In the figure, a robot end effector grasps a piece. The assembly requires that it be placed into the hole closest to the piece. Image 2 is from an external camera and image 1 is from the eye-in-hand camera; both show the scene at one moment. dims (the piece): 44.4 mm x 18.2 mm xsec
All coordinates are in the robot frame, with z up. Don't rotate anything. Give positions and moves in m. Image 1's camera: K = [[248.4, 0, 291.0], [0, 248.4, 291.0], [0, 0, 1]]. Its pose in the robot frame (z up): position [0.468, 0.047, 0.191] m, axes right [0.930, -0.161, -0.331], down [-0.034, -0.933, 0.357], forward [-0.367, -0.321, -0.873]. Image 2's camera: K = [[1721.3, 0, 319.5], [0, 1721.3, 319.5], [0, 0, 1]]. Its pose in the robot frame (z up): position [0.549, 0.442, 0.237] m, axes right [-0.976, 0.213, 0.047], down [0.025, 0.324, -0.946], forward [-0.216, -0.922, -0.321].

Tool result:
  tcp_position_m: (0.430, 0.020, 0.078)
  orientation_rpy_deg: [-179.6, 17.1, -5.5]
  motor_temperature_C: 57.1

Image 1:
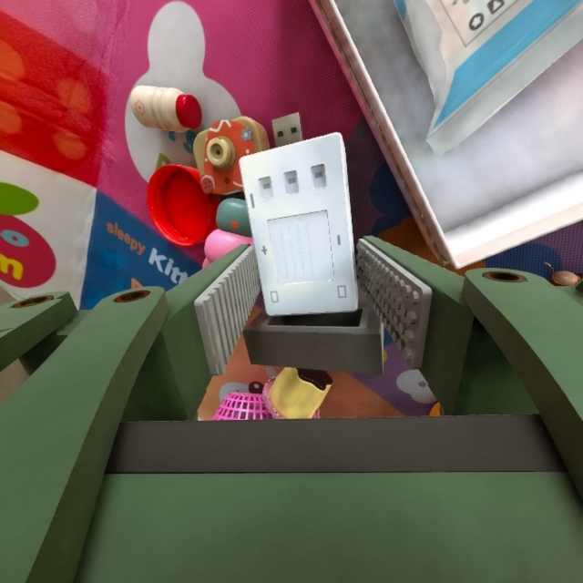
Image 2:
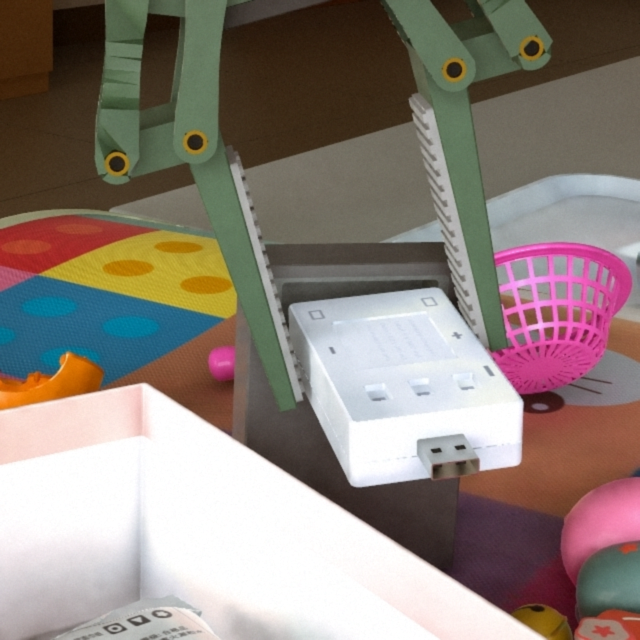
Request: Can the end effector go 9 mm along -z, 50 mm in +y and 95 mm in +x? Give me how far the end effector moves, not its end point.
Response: (0.095, 0.050, -0.009)
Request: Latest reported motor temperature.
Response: 57.1 C
